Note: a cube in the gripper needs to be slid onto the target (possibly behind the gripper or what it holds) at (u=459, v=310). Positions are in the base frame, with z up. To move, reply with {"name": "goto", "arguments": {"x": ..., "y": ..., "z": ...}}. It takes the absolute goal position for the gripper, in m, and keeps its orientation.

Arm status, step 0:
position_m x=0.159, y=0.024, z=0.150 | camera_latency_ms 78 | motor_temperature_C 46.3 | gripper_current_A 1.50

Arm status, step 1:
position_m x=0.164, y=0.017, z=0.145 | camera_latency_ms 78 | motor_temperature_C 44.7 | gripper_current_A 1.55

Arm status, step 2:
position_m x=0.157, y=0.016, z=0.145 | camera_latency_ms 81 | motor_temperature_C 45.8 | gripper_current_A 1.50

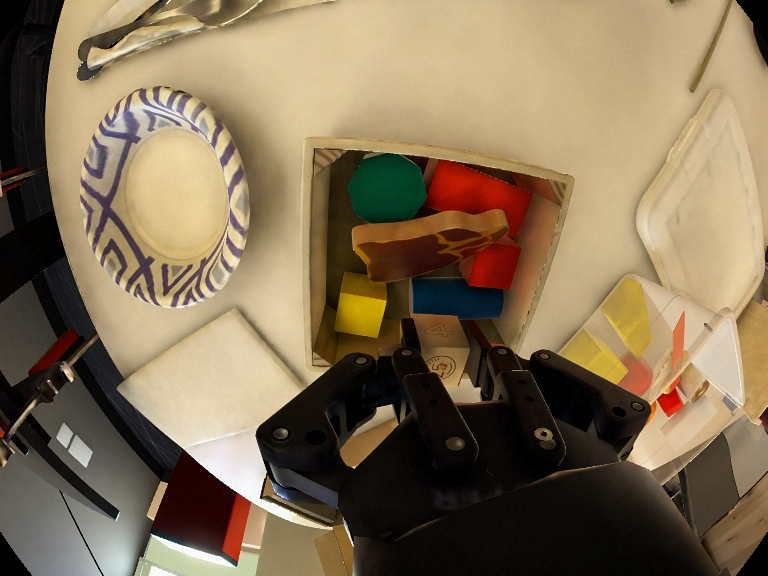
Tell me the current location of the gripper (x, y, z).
x=0.157, y=0.016, z=0.145
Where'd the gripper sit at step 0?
x=0.159, y=0.024, z=0.150
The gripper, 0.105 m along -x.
{"name": "goto", "arguments": {"x": 0.052, "y": 0.016, "z": 0.145}}
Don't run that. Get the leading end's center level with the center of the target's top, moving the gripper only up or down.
{"name": "goto", "arguments": {"x": 0.157, "y": 0.016, "z": 0.126}}
